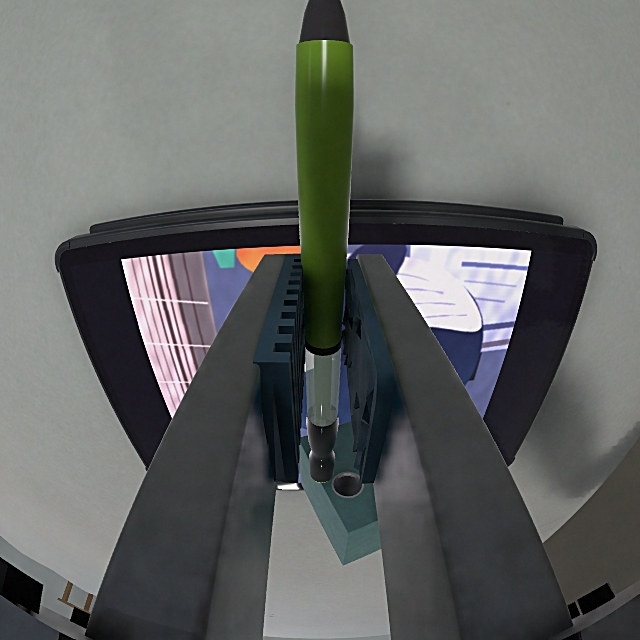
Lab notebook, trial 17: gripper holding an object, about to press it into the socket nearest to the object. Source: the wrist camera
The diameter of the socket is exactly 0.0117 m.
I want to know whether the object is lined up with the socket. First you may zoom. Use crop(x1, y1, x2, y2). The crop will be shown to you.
crop(250, 380, 380, 510)
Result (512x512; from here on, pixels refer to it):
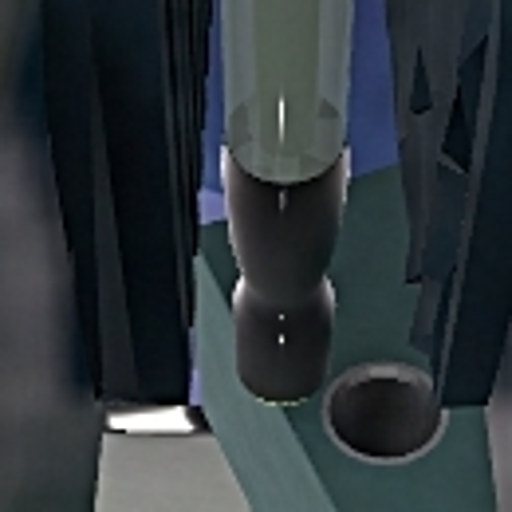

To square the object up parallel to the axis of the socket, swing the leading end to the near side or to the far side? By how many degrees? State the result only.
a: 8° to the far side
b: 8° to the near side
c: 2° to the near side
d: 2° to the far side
b

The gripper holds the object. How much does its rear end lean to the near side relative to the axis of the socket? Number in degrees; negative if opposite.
8

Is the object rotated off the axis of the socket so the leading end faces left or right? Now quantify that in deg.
Left, 1°

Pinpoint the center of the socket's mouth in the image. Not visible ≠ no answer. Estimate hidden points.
(385, 411)

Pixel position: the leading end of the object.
(283, 369)

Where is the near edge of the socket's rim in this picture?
(383, 458)

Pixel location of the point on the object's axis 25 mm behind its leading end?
(284, 240)

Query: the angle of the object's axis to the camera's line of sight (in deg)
26°

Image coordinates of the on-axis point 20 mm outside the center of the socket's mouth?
(397, 300)

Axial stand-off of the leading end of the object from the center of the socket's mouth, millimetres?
8.0 mm

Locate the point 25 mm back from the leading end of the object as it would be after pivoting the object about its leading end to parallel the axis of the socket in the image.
(283, 209)

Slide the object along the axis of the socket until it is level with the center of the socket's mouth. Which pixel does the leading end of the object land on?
(283, 410)

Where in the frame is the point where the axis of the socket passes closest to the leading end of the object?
(389, 370)
